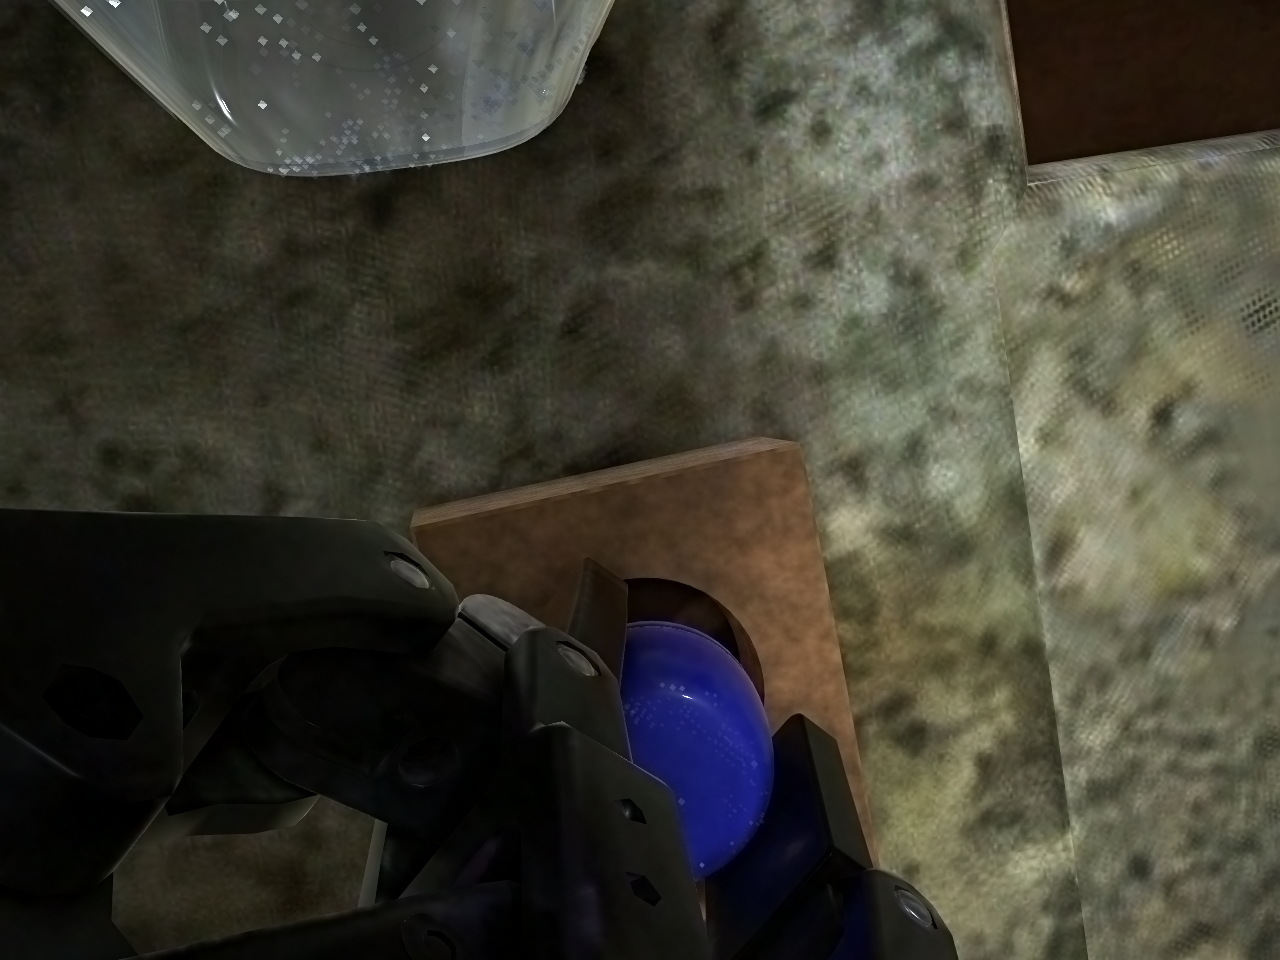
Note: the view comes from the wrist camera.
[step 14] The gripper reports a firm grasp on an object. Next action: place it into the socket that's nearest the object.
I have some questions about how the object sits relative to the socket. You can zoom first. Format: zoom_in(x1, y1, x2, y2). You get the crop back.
zoom_in(360, 390, 870, 900)
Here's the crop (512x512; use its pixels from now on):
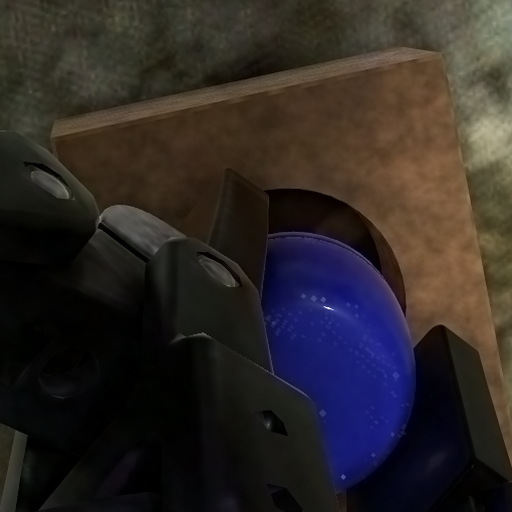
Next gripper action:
Tilt the object's tail end 9° right and 8° up in the image, pivoting on its leading end. Then guide it straight in.
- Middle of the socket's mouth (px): [284, 313]
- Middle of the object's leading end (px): [293, 327]
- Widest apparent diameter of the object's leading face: 209 px
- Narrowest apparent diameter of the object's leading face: 193 px
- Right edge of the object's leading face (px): [397, 329]
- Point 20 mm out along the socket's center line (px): [309, 353]
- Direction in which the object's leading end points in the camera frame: [0.01, -0.21, 0.98]
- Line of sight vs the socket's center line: 17°
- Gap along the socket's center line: 7 mm
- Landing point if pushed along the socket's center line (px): [284, 313]
